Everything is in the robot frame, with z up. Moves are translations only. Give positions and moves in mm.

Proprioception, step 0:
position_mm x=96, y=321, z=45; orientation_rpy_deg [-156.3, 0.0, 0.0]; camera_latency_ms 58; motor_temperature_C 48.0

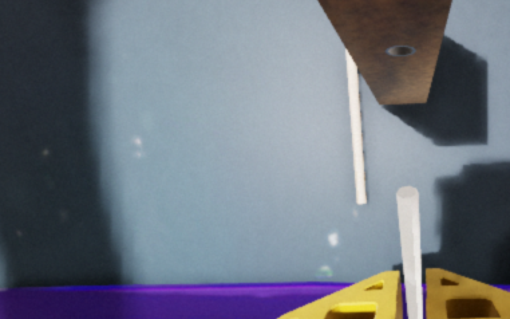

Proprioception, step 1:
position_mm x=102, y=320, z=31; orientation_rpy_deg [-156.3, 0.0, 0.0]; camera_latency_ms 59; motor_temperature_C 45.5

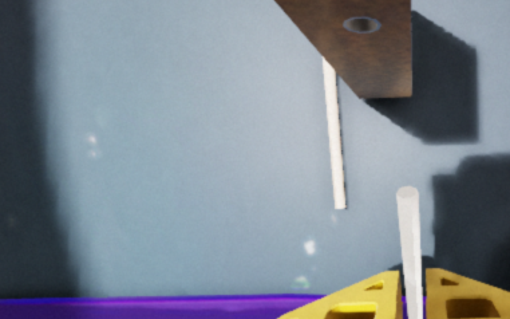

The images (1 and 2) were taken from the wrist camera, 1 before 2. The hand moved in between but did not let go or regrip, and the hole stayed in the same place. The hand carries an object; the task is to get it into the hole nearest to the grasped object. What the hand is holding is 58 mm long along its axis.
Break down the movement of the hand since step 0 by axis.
x=6, y=-1, z=-14
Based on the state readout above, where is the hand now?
x=102, y=320, z=31
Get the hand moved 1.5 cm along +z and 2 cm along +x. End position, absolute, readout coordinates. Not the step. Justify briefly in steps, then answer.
Now at x=102, y=320, z=31
Move by x=20, y=0, z=15
x: 102 + 20 = 122
y: 320 + 0 = 320
z: 31 + 15 = 46
Answer: x=122, y=320, z=46
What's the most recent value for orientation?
[-156.3, 0.0, 0.0]
